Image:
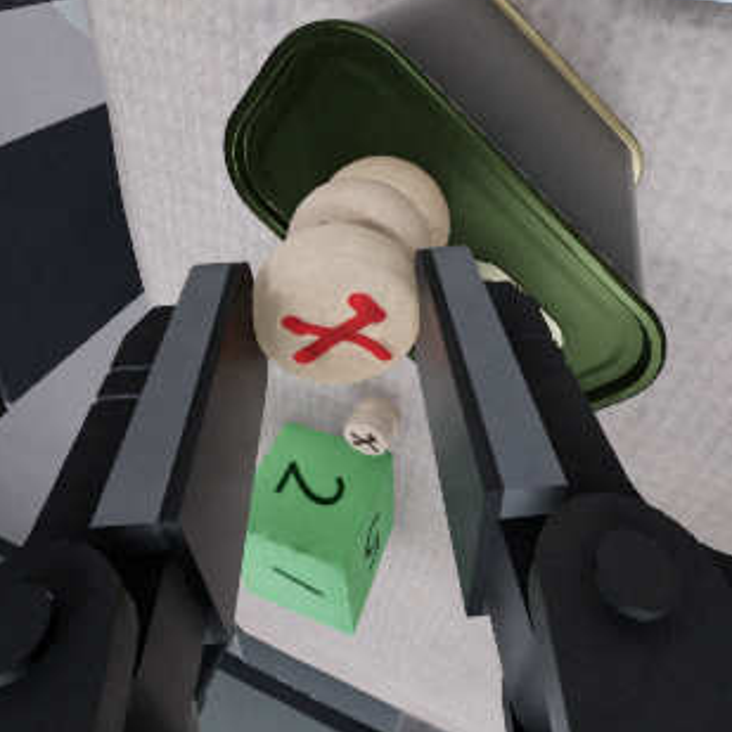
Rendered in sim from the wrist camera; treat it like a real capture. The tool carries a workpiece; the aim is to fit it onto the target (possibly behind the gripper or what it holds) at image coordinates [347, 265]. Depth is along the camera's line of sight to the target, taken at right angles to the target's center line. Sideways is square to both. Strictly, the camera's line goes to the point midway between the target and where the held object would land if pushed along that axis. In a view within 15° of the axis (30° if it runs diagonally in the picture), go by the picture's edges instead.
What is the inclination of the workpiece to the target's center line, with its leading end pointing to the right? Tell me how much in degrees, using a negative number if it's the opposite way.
-21

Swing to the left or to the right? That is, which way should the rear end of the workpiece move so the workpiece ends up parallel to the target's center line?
left

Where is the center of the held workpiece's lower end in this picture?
[337, 285]

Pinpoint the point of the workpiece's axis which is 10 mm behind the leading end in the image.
[338, 329]

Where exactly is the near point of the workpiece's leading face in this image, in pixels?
[371, 225]

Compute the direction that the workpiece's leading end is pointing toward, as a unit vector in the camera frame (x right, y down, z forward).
[-0.07, -0.56, 0.83]

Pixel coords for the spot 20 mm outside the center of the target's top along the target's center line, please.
[289, 347]

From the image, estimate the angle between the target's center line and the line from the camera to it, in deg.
42

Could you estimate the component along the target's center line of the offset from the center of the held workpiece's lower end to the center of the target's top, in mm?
6

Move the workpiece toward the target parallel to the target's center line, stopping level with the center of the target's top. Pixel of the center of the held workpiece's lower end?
[350, 265]

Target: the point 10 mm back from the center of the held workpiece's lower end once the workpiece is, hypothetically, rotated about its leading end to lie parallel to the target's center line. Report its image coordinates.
[308, 326]
